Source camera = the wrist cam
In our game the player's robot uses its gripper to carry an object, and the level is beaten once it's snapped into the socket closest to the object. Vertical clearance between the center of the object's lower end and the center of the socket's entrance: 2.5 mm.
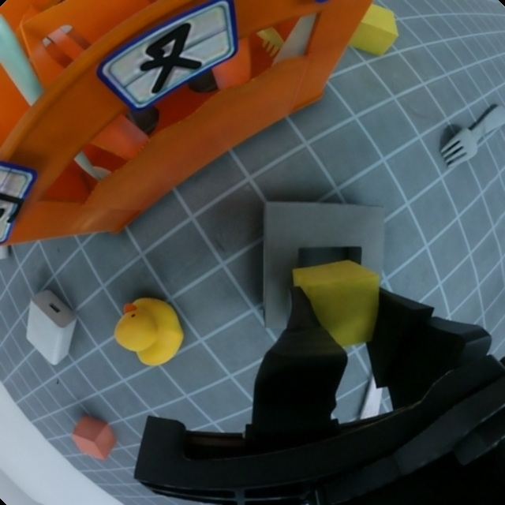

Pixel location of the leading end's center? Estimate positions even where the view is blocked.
(322, 293)

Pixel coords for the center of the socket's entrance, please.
(329, 280)

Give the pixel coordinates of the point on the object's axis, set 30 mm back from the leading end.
(341, 312)

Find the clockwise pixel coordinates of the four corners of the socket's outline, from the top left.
(297, 246), (362, 246), (357, 310), (295, 313)

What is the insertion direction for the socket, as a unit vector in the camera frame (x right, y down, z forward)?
[0.02, -0.11, 0.99]

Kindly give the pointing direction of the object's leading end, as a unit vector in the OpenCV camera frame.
[-0.01, -0.14, 0.99]

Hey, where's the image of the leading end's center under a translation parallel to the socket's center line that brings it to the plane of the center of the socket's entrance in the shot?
(321, 292)

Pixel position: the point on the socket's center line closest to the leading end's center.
(331, 281)

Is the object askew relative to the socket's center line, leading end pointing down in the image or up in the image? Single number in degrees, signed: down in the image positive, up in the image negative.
-1

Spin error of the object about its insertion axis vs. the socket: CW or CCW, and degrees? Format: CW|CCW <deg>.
CCW 7

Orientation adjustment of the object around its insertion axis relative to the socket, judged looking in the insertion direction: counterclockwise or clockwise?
clockwise

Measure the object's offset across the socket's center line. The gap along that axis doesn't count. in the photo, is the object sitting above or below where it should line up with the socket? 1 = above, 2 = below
2

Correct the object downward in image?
No
